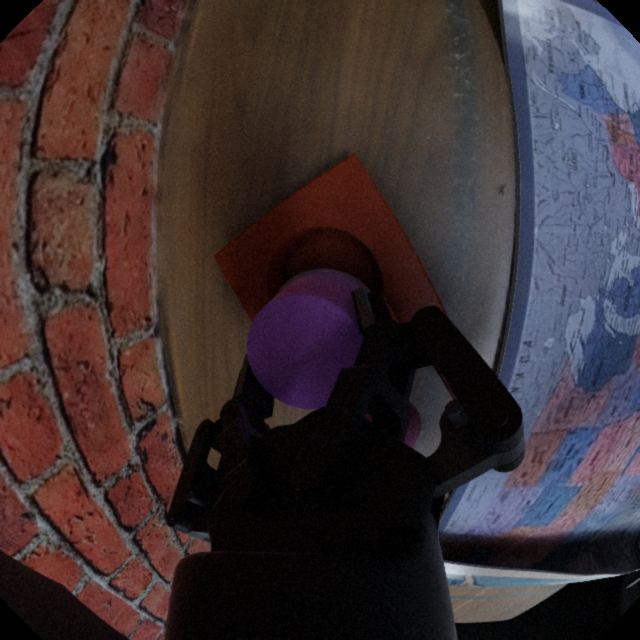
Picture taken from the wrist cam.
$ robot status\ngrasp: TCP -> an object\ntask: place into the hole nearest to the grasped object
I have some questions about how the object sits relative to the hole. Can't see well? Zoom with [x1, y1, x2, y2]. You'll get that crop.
[150, 210, 420, 480]
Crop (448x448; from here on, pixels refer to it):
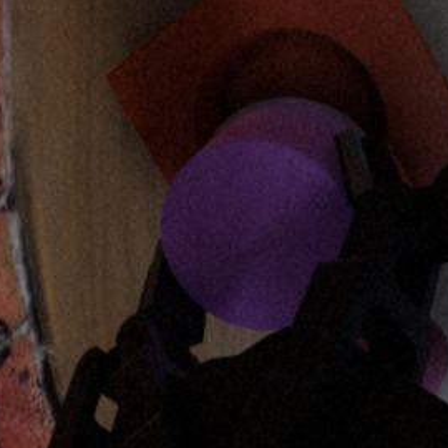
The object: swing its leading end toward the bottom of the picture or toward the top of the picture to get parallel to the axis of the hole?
Up
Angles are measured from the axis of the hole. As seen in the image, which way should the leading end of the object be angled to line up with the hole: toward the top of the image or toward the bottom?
top
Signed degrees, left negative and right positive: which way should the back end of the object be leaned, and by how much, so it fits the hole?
-4°
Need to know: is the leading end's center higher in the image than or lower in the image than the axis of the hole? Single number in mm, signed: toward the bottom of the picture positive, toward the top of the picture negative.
+25
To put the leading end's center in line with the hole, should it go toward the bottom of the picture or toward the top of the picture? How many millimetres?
Up, 25 mm
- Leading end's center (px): [289, 194]
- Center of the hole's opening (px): [285, 129]
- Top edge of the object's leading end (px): [291, 96]
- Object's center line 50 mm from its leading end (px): [255, 239]
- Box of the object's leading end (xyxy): [199, 97, 387, 283]
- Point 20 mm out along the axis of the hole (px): [269, 141]
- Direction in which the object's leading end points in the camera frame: [0.21, -0.24, 0.95]
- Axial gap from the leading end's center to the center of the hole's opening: 5 mm
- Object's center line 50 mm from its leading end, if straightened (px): [244, 249]
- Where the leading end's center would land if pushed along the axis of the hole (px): [293, 190]
